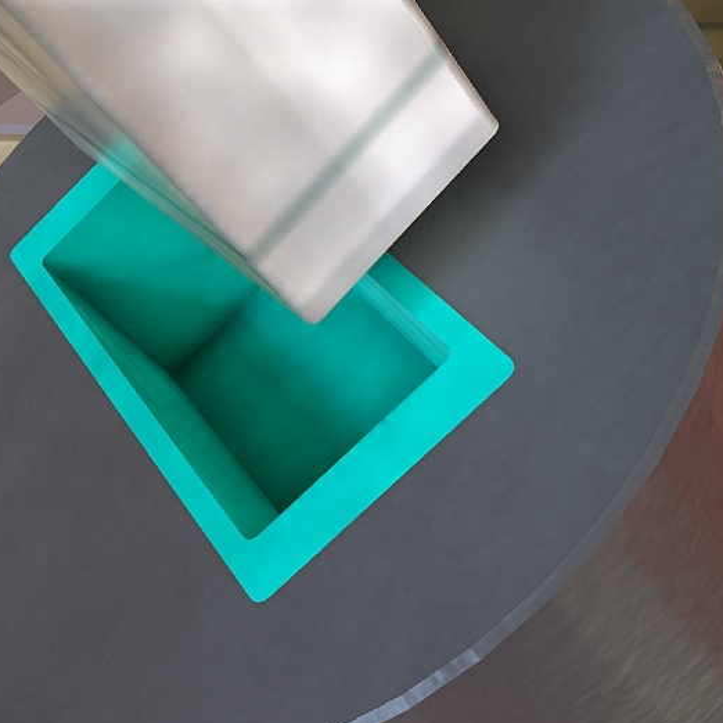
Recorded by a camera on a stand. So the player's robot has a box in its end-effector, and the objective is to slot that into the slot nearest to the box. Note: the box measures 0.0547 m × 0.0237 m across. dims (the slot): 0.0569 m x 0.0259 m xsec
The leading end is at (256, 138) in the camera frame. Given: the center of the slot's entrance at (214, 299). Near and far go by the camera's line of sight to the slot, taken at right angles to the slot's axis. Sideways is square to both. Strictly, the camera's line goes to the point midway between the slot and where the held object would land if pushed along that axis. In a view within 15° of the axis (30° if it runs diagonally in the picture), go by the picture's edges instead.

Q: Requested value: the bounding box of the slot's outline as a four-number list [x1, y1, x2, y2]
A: [39, 111, 455, 544]

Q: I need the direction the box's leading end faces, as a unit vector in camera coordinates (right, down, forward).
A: [0.62, 0.50, 0.61]

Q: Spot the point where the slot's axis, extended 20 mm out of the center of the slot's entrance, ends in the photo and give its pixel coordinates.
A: (104, 192)

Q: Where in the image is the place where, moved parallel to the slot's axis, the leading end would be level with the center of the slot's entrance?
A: (301, 192)

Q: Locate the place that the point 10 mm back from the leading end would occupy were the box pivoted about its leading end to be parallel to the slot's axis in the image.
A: (203, 76)

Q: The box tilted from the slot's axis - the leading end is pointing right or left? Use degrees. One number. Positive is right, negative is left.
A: 0

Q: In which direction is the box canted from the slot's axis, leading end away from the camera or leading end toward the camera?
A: Toward

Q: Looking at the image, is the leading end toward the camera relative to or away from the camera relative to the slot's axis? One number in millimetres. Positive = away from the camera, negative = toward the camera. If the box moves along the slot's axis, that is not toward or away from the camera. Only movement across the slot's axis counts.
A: +3

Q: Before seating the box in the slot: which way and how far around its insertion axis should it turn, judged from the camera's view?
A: clockwise 5°

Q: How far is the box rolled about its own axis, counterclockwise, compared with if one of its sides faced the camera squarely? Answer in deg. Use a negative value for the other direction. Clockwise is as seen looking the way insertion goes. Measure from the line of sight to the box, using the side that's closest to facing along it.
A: +10
